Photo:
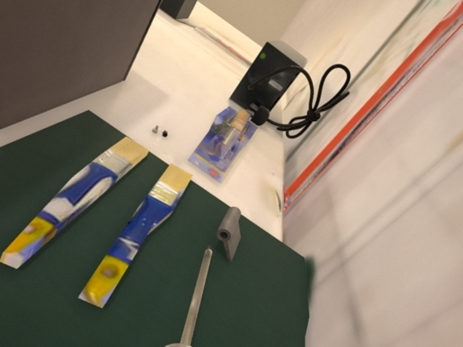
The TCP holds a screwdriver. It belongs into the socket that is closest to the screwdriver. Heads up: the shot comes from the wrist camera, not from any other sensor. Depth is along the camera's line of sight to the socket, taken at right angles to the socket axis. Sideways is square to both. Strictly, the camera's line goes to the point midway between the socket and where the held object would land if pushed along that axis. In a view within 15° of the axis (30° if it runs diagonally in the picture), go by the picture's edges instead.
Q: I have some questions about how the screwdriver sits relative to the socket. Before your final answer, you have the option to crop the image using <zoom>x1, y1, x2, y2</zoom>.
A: <zoom>170, 190, 270, 290</zoom>
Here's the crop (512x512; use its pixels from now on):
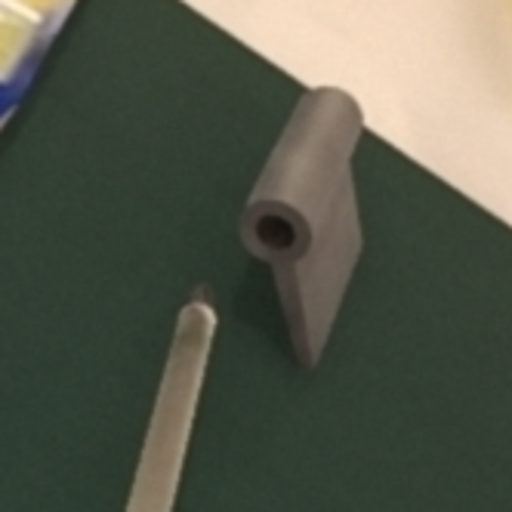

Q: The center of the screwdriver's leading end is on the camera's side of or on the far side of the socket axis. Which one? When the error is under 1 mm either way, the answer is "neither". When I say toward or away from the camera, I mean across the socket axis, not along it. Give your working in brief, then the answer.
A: Leading end at (205, 287), socket at (275, 232)
Gap along the axis ≈ 17.6 mm
Pushed straight in, it lands at (234, 231)
Its miss has a component of 17.9 px away from the camera
Scale that way ≈ 4.37 px/mm
Offset = 17.9 / 4.37 = 4.1 mm
=> Far side

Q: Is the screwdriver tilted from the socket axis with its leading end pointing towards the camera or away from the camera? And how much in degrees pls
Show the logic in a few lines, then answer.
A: Leading end at (205, 287)
50 mm back along its center line: (162, 469)
If it were straight, that would be at (105, 482)
The difference has a component of 33.5 px towards the camera
At about 4.95 px/mm, that's 33.5 / 4.95 = 6.8 mm
Its rear end leans asin(6.8 / 50) = 8° that way, so its leading end points away from the camera
=> Away, 8°

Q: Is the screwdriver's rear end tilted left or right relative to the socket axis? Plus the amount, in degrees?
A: Right, 8°
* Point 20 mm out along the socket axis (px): (244, 296)
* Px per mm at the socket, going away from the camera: 4.4
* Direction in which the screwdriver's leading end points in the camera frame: [0.06, -0.33, 0.94]
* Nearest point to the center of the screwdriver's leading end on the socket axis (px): (248, 288)
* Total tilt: 11°
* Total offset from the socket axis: 8.0 mm
